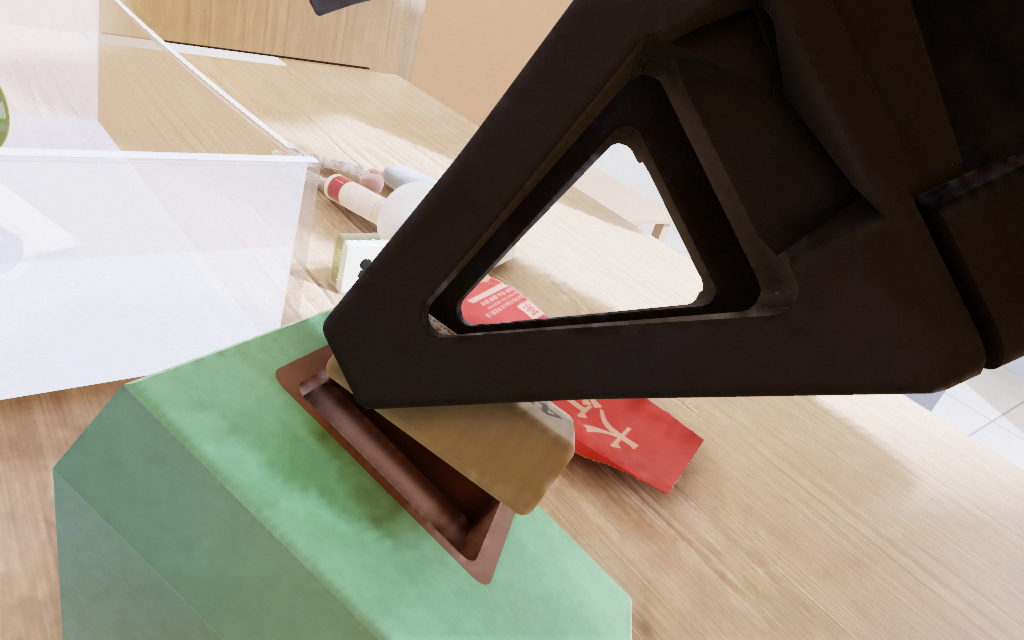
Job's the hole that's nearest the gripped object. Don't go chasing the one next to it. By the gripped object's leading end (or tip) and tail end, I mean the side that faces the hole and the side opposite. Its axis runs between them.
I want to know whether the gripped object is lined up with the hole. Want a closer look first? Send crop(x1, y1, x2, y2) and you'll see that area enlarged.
crop(20, 130, 530, 640)
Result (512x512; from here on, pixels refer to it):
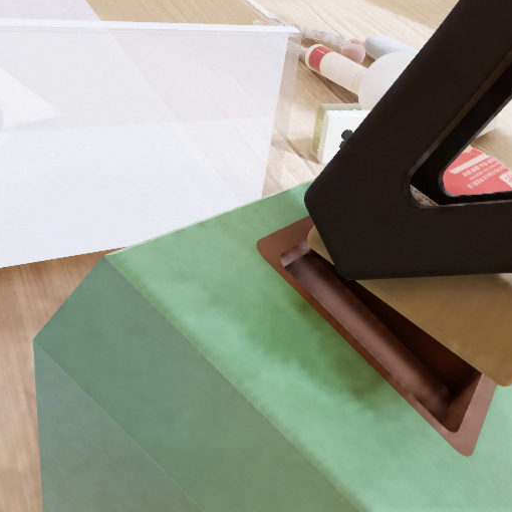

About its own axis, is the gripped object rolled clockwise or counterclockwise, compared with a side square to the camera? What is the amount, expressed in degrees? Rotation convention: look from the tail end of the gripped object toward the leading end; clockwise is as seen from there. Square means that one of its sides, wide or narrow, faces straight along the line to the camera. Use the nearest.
2 degrees clockwise

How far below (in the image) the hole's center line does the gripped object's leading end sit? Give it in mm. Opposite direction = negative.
1.3

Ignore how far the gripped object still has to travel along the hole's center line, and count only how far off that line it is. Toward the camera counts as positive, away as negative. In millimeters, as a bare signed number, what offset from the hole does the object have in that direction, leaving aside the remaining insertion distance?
2.7

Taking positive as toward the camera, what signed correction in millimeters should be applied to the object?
-2.7 mm

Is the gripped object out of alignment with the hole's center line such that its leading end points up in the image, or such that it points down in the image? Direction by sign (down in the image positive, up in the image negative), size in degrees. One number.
10

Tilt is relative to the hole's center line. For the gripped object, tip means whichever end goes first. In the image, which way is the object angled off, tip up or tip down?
Tip down

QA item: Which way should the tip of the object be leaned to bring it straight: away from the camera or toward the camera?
The tip should be leaned 8° away from the camera.

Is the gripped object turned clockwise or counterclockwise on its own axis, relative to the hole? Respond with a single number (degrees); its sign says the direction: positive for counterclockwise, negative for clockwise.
-1

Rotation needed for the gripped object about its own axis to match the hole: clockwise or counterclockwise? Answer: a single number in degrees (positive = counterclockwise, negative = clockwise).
1
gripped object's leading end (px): (418, 302)
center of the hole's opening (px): (390, 319)
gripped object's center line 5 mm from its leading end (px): (435, 278)
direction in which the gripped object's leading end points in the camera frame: [-0.58, 0.81, 0.08]
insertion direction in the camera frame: [-0.69, 0.69, 0.23]
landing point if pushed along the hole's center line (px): (390, 329)
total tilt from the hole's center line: 13 degrees
